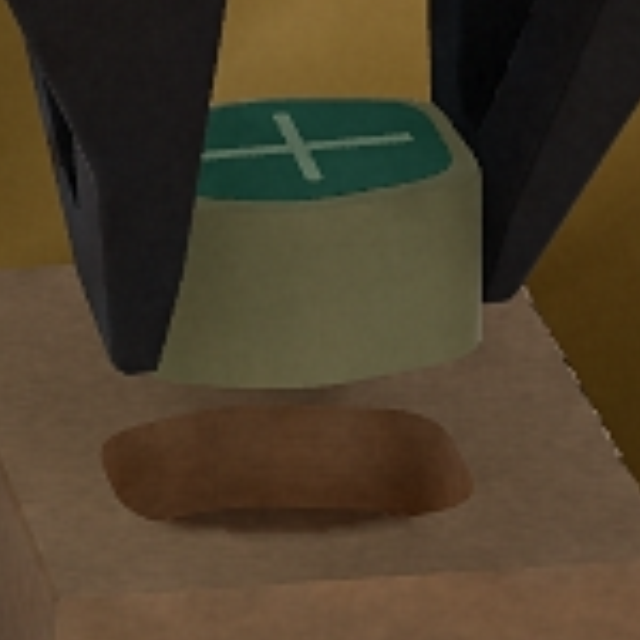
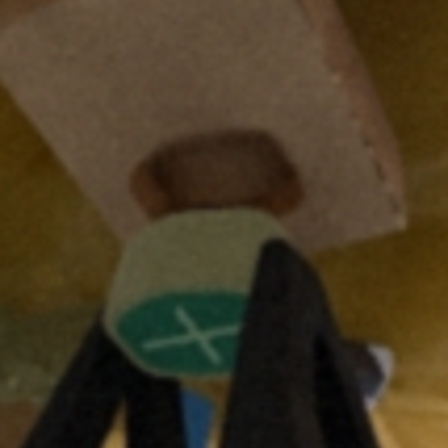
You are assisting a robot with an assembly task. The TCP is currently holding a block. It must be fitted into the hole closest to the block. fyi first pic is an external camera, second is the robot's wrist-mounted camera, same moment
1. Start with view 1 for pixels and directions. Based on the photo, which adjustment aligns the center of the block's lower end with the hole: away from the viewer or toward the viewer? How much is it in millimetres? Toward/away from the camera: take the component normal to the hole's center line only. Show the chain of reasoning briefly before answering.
View 1: leading end at (293, 325), hole at (285, 467)
View 2: leading end at (211, 262), hole at (214, 188)
Let g be the gap along the axis, d the offset away from view 1's camera, and s the offset to the right in view 1
s ≈ 0.3 mm
In view 1 it looks 12.0 mm out along the axis: 0.9 g + 0.43 d = 12.0
In view 2 it looks 12.6 mm out along the axis: 0.67 g - 0.7 d - 0.27 s = 12.6
Solving: g = 15.1 mm, d = -3.7 mm
=> 3.7 mm away
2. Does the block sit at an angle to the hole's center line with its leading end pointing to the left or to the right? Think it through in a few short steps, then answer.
Leading end at (293, 325)
10 mm back along its center line: (293, 216)
If it were straight, that would be at (297, 216)
The difference has a component of 4.5 px to the left
At about 11.99 px/mm, that's 4.5 / 11.99 = 0.4 mm
Its tail end leans asin(0.4 / 10) = 2° that way, so its leading end points to the right
=> Right
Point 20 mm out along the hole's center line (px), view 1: (293, 253)
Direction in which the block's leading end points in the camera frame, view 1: [0.01, 0.90, 0.44]
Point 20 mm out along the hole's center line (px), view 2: (201, 268)
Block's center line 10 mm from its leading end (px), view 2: (202, 306)
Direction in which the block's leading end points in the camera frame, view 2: [0.14, -0.69, 0.71]
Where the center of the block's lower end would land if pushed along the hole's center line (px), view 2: (221, 203)
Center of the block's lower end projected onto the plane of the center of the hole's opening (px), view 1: (288, 487)
